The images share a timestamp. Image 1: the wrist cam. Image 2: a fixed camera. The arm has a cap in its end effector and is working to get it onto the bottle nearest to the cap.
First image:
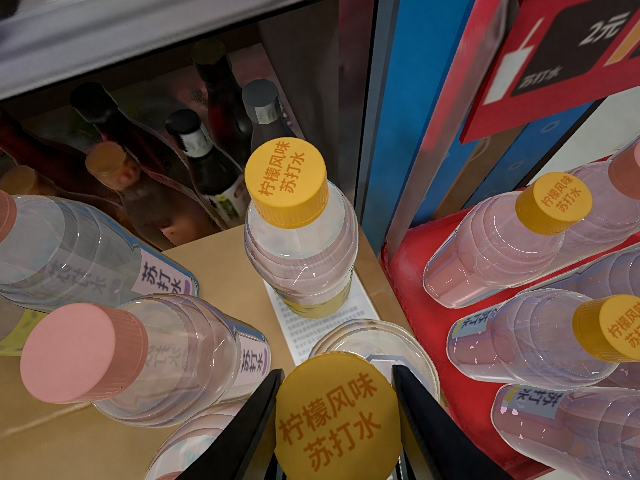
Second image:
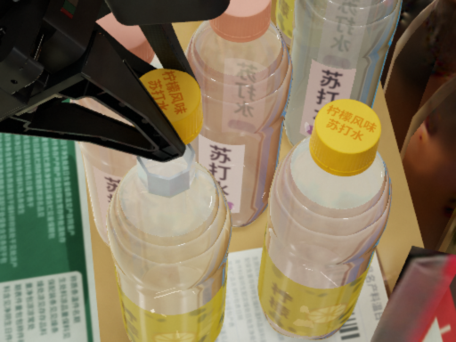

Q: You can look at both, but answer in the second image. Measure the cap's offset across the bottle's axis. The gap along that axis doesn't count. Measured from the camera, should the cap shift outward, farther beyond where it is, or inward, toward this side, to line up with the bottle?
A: Inward
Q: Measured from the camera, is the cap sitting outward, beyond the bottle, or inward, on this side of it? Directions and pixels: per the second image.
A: Outward
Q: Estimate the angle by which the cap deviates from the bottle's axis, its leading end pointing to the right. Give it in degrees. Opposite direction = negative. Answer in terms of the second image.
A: 1
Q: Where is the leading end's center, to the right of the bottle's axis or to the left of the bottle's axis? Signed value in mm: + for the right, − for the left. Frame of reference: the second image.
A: 1.7
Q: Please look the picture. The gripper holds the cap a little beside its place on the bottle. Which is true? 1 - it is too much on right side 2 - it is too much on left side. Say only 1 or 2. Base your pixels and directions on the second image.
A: 1
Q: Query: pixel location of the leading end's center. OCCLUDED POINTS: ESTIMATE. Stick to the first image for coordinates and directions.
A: [337, 411]
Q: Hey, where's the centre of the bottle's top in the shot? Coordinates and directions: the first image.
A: [388, 399]
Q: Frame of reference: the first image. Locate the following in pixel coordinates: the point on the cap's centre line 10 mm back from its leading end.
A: [336, 417]
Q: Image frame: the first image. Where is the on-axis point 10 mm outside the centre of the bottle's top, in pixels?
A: [393, 402]
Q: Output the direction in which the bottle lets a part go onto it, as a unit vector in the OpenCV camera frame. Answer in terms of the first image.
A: [0.05, 0.35, 0.94]
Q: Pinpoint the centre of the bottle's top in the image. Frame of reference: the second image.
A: [165, 155]
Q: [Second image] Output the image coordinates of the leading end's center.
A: [168, 120]
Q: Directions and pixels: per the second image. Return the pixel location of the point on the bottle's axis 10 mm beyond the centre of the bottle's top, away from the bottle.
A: [165, 142]
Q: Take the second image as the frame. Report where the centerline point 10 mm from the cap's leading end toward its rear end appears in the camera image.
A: [166, 106]
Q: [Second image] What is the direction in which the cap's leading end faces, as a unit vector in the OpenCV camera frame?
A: [-0.01, 0.53, 0.85]
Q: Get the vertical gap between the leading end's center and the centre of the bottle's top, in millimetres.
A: 5.3
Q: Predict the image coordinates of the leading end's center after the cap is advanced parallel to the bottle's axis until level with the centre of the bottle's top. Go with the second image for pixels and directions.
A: [168, 126]
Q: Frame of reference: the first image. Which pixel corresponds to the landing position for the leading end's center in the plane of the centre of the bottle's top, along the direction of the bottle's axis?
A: [337, 408]
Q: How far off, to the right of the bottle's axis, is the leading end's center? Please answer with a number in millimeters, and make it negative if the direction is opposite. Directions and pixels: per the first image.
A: -14.7
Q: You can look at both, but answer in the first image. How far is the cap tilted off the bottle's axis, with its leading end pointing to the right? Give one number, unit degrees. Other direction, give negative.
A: 1
